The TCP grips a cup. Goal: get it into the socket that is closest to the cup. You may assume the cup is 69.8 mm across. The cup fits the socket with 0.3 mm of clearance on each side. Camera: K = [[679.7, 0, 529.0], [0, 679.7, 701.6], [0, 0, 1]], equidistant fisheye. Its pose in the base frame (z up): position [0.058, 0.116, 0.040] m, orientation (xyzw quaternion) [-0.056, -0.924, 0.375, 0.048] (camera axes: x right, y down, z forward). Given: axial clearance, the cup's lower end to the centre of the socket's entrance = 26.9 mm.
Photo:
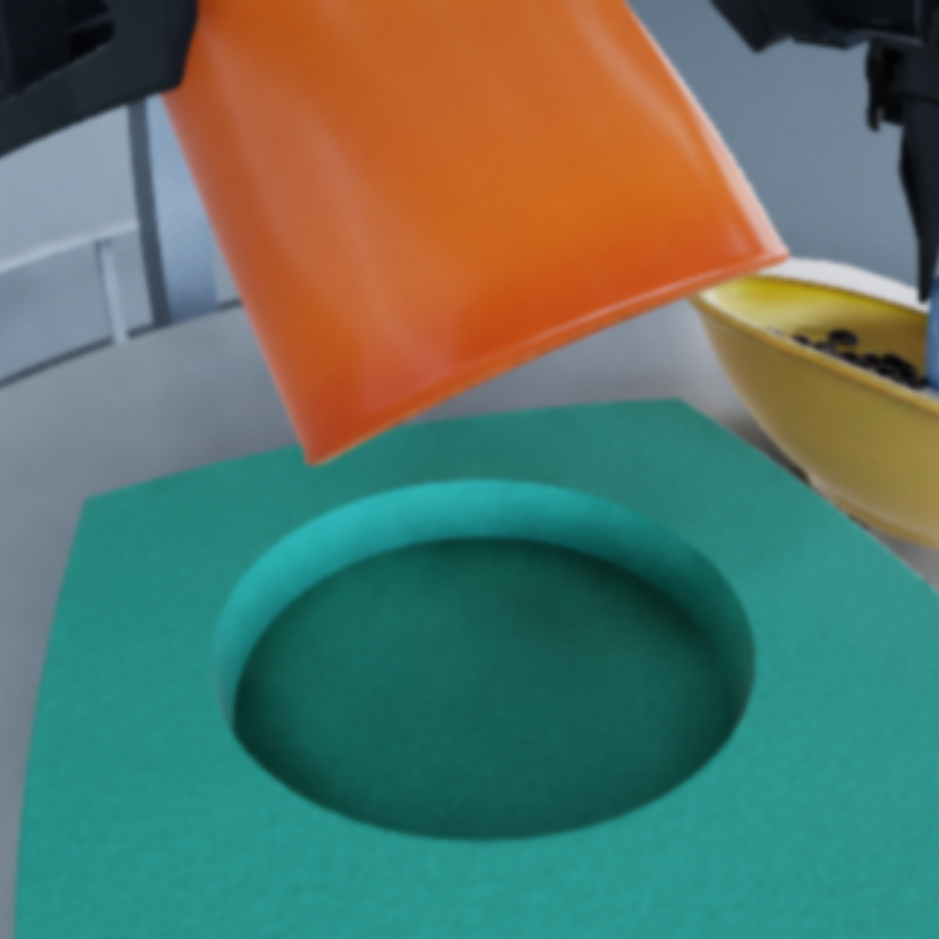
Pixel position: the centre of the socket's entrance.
(483, 605)
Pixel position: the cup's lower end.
(545, 352)
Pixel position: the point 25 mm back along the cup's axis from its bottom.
(465, 196)
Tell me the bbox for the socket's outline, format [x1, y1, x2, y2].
[211, 481, 754, 838]
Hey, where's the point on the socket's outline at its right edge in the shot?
(747, 618)
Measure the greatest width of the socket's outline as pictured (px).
543
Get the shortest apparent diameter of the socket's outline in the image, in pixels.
358
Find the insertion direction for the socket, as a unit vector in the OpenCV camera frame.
[-0.05, 0.70, 0.71]
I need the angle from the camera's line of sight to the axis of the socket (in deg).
52
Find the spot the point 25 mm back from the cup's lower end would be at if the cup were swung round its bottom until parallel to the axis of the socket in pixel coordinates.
(556, 172)
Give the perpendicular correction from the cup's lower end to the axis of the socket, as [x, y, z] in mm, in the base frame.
[9.9, 21.3, 0.0]
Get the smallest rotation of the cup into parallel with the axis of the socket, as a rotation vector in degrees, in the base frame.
[-20, -25, 0]
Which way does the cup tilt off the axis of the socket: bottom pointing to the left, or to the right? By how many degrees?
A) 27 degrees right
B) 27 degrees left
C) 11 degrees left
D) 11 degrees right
A
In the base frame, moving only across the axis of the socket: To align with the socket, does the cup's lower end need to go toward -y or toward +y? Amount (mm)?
21.3 mm +y
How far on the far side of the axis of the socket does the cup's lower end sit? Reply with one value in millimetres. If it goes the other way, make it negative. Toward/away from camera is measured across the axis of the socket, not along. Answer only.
+22.5
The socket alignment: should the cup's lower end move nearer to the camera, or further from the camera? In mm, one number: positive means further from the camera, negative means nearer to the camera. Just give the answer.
-22.5
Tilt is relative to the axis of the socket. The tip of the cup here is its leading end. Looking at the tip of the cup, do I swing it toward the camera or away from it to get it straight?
Away
